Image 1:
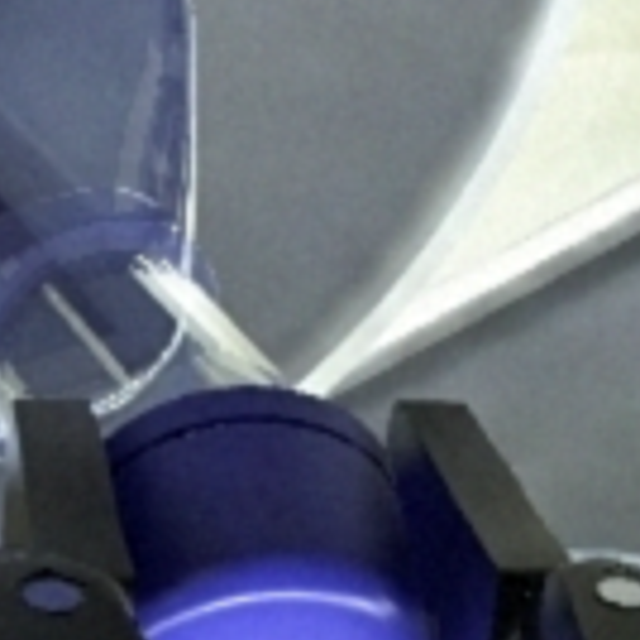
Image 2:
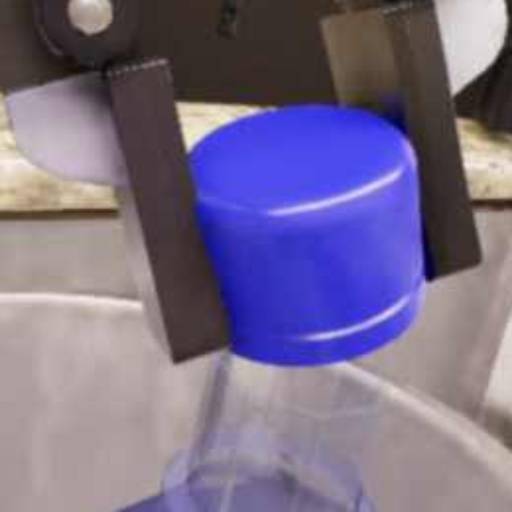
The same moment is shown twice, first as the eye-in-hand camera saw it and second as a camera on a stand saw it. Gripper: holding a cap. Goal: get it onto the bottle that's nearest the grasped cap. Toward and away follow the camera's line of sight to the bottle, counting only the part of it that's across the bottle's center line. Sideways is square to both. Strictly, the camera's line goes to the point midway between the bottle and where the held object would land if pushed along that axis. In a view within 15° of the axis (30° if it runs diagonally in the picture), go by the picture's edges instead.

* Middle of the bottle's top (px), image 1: [183, 461]
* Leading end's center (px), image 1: [231, 512]
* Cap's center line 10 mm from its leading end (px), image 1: [244, 589]
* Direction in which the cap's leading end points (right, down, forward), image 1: [0.01, -0.63, 0.78]
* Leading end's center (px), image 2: [308, 292]
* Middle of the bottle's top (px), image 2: [302, 368]
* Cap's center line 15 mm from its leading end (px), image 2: [298, 198]
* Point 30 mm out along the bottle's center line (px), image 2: [352, 165]
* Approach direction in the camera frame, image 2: [-0.20, 0.94, 0.28]
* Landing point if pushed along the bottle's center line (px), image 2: [291, 361]
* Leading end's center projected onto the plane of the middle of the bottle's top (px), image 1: [178, 448]
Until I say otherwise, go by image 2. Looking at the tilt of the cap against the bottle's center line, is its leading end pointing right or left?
Right
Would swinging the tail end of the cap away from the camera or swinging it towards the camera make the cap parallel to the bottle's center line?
Away
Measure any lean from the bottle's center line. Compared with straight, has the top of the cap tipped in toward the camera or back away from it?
It has tipped 16 degrees in toward the camera.
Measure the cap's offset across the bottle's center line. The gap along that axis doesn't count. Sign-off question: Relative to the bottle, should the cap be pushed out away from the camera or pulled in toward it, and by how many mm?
In toward the camera, 1 mm
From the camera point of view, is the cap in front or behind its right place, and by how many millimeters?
Behind, 1 mm
